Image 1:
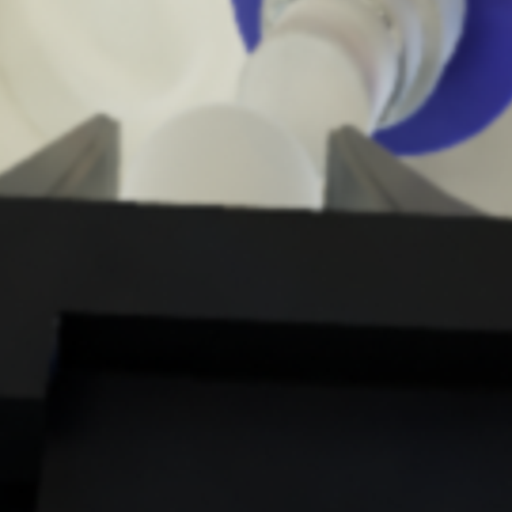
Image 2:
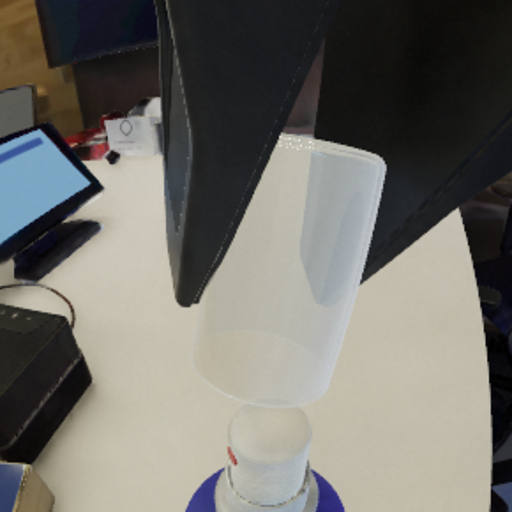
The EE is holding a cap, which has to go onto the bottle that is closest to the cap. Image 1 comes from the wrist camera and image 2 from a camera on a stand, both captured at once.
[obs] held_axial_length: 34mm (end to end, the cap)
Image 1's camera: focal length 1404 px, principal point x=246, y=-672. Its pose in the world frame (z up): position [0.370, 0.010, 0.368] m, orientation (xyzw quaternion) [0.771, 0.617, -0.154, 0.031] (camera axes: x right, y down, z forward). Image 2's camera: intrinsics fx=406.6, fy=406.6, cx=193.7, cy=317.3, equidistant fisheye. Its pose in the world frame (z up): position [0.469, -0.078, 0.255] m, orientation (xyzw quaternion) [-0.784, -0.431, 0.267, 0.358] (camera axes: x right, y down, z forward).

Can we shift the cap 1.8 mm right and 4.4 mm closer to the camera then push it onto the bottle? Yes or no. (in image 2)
No. That move goes the wrong way. Swing the cap's tail end 11° left and 13° closer to the camera, pivoting on its leading end. Move the cap 1.8 mm right and 4.4 mm farther from the camera. Then guide it straight on.

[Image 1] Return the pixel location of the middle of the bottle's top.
x=302, y=108

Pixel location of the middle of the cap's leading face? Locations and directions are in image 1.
x=221, y=215

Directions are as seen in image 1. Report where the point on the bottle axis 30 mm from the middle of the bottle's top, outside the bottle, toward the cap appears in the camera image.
x=233, y=219

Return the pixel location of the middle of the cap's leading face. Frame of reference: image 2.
x=261, y=364

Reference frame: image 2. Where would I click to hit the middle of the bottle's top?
x=270, y=428

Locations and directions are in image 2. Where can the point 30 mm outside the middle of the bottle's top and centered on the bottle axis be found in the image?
x=273, y=309

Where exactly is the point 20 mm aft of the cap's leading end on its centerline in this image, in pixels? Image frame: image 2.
x=288, y=240

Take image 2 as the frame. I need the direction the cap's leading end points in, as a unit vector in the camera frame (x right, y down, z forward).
[-0.12, 0.89, 0.43]

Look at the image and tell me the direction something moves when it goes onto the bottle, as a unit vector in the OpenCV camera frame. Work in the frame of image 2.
[0.11, 0.79, 0.60]

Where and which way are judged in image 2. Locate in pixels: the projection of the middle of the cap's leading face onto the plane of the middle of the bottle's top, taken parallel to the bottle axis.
x=260, y=446

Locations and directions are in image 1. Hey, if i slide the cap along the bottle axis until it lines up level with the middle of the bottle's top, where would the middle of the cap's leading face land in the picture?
x=274, y=131

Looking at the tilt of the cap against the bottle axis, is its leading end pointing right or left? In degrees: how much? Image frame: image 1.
16° left

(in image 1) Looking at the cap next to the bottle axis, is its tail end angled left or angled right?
right
